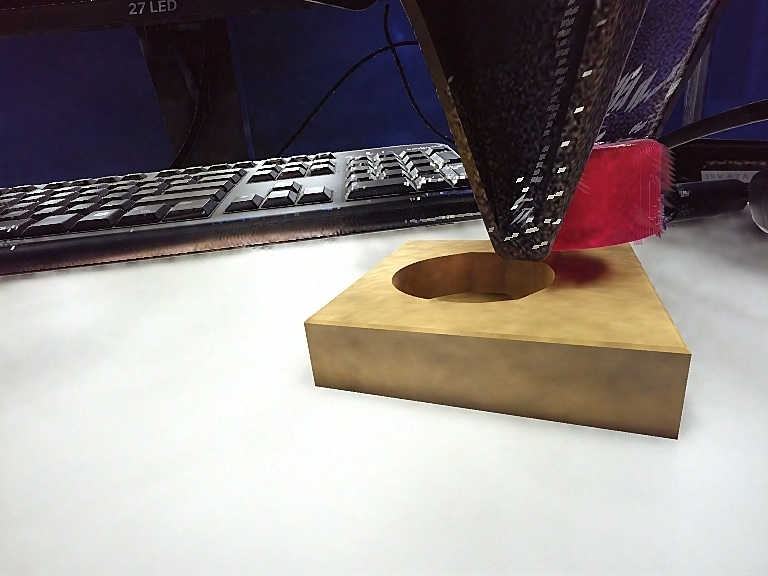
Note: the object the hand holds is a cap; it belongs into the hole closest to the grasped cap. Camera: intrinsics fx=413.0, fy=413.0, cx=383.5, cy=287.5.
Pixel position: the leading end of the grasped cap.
(577, 237)
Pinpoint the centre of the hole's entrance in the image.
(471, 273)
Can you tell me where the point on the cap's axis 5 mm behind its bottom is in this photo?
(576, 214)
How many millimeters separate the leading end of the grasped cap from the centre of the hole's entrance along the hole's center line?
6.6 mm
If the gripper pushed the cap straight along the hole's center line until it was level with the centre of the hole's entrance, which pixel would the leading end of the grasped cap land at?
(575, 267)
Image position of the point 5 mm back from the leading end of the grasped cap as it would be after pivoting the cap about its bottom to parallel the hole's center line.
(578, 214)
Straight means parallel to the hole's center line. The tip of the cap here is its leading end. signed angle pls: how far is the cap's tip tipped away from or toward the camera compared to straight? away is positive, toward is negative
-3°
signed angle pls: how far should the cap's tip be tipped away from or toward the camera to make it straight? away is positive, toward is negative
+3°
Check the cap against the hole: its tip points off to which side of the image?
Right
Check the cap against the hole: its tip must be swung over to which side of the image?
Left
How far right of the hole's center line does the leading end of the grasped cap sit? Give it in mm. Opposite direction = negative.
21.8
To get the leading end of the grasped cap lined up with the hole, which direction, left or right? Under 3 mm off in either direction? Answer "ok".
Left
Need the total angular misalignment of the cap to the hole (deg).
5 degrees
